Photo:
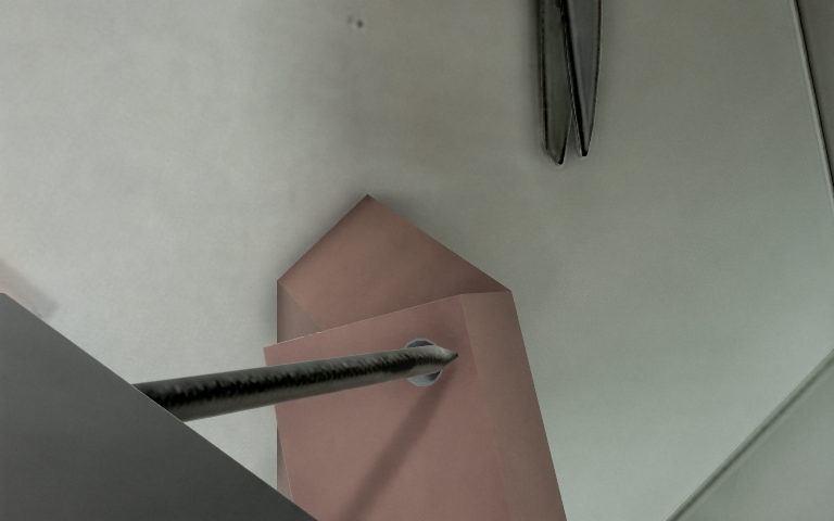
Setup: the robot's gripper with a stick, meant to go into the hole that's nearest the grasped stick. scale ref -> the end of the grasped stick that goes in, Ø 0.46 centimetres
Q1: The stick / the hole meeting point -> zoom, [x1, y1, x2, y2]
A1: [390, 290, 590, 490]
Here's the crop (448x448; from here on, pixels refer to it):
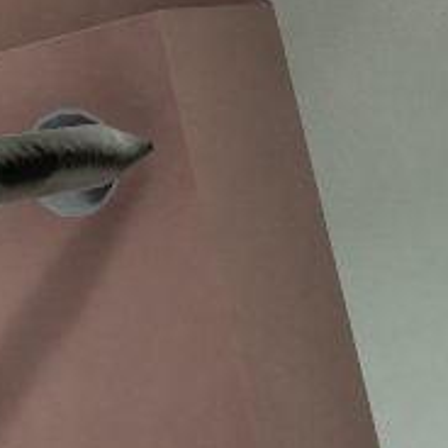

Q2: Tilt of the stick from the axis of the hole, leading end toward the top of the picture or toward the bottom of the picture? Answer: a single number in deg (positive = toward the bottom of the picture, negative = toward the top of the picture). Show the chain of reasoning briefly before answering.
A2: Leading end at (148, 146)
20 mm back along its center line: (18, 168)
If it were straight, that would be at (19, 174)
The difference has a component of 6.6 px toward the top of the picture
At about 14.94 px/mm, that's 6.6 / 14.94 = 0.4 mm
Its rear end leans asin(0.4 / 20) = 1° that way, so its leading end points toward the bottom of the picture
=> 1

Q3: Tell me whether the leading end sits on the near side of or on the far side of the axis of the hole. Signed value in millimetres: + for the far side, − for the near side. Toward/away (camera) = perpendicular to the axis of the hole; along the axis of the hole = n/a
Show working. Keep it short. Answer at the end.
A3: Leading end at (148, 146), hole at (71, 162)
Gap along the axis ≈ 2.0 mm
Pushed straight in, it lands at (159, 144)
Its miss has a component of 90.0 px to the near side
Scale that way ≈ 11.15 px/mm
Offset = 90.0 / 11.15 = 8.1 mm
=> -8.1
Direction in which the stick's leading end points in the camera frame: [0.48, 0.03, 0.88]
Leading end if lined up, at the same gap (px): (59, 165)
